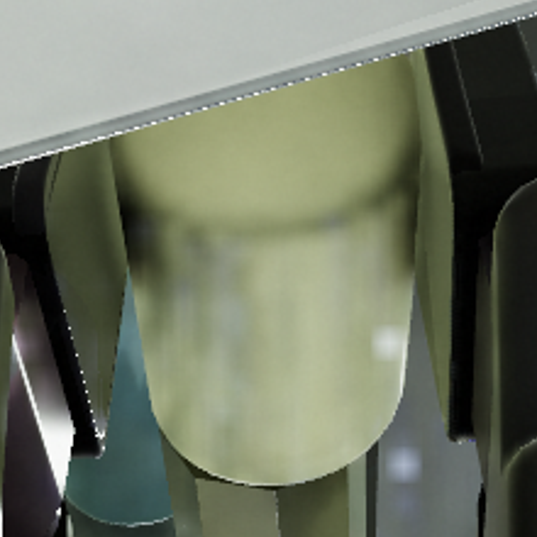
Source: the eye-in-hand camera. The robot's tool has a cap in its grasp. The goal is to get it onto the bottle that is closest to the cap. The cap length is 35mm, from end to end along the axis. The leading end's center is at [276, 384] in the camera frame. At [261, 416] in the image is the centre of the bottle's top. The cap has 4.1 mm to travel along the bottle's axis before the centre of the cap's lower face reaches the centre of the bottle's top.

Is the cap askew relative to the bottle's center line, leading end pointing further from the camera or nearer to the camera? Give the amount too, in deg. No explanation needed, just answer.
11° further
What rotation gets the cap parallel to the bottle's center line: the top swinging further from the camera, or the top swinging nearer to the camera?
Further
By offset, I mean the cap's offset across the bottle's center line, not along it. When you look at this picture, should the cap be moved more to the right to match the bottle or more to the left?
left
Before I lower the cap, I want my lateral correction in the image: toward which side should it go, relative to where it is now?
The left.
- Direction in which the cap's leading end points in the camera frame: [0.11, 0.59, 0.80]
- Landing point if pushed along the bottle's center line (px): [278, 414]
